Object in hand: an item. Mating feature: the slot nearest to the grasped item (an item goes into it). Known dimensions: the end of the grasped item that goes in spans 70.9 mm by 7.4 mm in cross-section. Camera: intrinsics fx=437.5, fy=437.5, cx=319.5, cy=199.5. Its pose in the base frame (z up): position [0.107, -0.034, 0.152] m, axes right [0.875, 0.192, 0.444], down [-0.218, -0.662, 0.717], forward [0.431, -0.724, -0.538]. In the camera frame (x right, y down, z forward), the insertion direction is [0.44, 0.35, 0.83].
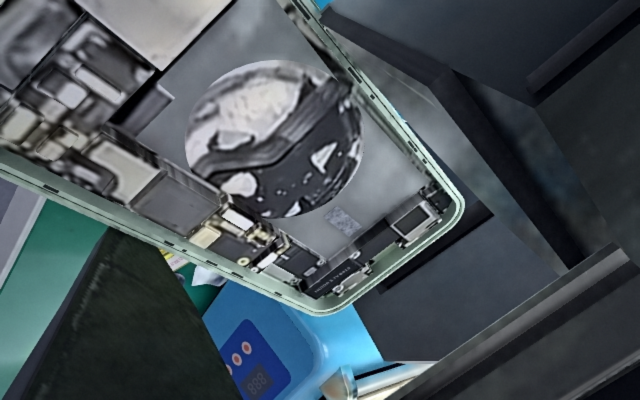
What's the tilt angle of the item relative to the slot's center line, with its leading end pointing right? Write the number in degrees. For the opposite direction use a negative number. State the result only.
+9
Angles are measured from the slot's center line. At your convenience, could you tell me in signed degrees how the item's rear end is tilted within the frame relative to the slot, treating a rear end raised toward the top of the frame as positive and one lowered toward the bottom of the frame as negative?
+8°
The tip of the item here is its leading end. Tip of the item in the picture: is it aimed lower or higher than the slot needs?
lower
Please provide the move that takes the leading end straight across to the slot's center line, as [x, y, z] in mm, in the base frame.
[15.2, 13.7, -6.8]
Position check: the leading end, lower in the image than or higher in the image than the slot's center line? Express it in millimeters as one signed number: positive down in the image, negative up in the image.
+16
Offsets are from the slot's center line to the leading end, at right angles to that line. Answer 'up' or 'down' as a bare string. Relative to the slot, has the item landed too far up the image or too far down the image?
down
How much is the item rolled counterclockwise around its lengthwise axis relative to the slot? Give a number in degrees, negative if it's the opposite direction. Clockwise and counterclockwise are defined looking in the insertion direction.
0
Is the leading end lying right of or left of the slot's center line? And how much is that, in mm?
14 mm left
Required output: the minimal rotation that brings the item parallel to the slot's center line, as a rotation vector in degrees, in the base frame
[9, 8, -3]
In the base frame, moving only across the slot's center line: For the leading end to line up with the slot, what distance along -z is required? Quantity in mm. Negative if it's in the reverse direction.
+7
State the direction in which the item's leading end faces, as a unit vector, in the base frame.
[0.70, -0.69, 0.20]
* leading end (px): (391, 263)
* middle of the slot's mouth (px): (441, 239)
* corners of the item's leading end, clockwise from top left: (330, 299), (449, 209), (460, 223), (337, 314)
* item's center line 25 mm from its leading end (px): (358, 238)
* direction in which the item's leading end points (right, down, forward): [0.57, 0.45, 0.69]
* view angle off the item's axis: 34°
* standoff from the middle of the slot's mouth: 29 mm
